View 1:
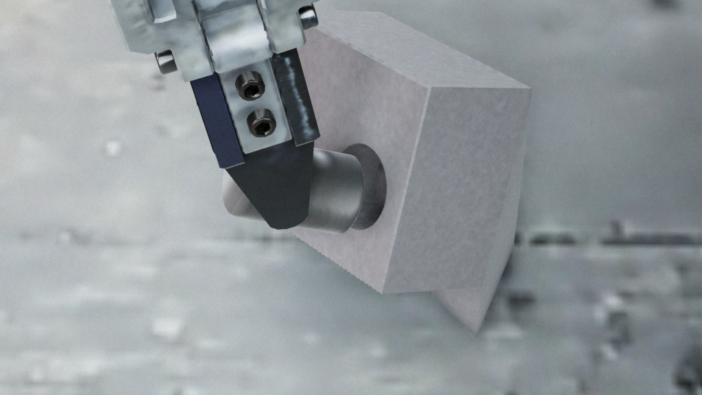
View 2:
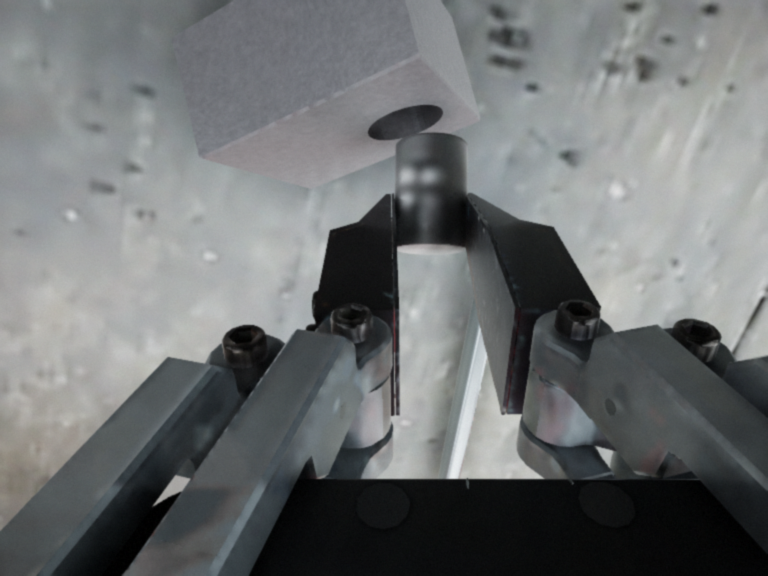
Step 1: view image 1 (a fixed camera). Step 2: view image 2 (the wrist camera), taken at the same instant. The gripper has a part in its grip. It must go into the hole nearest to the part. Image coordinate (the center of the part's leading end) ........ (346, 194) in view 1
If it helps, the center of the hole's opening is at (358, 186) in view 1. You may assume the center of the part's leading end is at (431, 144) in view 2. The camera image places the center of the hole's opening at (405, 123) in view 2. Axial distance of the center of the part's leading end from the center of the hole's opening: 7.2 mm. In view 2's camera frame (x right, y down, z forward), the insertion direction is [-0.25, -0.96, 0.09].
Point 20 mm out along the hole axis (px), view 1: (284, 188)
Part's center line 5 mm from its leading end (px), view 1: (325, 191)
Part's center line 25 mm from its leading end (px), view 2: (430, 249)
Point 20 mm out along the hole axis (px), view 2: (426, 202)
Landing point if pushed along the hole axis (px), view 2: (423, 115)
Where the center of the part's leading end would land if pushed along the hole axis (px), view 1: (372, 194)

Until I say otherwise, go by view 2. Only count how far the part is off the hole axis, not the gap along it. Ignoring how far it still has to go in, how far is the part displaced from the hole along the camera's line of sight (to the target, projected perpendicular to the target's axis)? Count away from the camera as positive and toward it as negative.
-1.6 mm

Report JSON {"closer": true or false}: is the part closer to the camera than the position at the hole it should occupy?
{"closer": true}

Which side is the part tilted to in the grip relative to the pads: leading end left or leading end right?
Right

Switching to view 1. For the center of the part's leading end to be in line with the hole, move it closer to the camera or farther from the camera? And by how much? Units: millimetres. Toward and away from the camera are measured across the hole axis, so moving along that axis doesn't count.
Farther, 4.7 mm

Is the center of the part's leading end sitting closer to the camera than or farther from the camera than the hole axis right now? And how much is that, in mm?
Closer, 4.7 mm

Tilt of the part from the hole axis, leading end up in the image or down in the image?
Down

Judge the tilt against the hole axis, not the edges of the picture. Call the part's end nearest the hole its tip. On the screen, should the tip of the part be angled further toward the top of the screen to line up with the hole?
Yes

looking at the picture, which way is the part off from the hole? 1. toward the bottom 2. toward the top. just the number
1

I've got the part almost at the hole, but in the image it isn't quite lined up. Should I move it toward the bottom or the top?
top
